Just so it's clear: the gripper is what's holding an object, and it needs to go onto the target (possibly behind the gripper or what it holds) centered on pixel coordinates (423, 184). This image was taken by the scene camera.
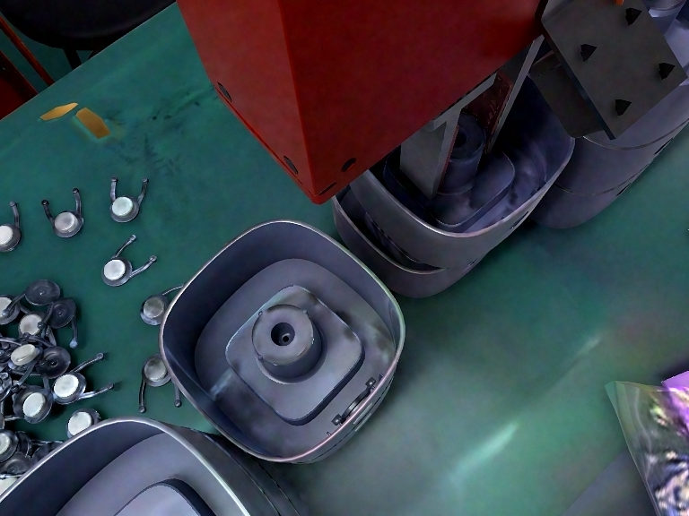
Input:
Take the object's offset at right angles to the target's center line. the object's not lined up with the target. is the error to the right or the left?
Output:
to the right

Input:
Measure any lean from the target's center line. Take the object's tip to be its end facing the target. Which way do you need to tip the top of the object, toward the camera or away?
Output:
away

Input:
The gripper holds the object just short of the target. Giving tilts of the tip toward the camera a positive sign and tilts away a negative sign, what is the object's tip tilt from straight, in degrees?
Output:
-2°

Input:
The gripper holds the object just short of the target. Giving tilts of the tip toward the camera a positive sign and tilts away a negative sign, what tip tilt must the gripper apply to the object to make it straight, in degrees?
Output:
+2°
